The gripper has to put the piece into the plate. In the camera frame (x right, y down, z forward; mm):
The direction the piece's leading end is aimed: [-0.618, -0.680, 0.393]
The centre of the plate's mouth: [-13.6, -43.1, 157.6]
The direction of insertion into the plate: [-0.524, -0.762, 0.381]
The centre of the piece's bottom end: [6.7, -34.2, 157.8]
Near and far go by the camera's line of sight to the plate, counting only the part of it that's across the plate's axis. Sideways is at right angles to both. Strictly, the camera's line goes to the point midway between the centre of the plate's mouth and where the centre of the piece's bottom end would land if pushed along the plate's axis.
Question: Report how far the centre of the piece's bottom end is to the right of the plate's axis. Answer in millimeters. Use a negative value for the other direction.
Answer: 11
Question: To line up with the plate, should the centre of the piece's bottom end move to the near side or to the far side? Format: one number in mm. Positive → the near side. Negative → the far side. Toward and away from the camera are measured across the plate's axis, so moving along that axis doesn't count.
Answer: 9
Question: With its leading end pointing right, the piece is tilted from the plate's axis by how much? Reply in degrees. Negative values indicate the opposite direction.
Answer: -7
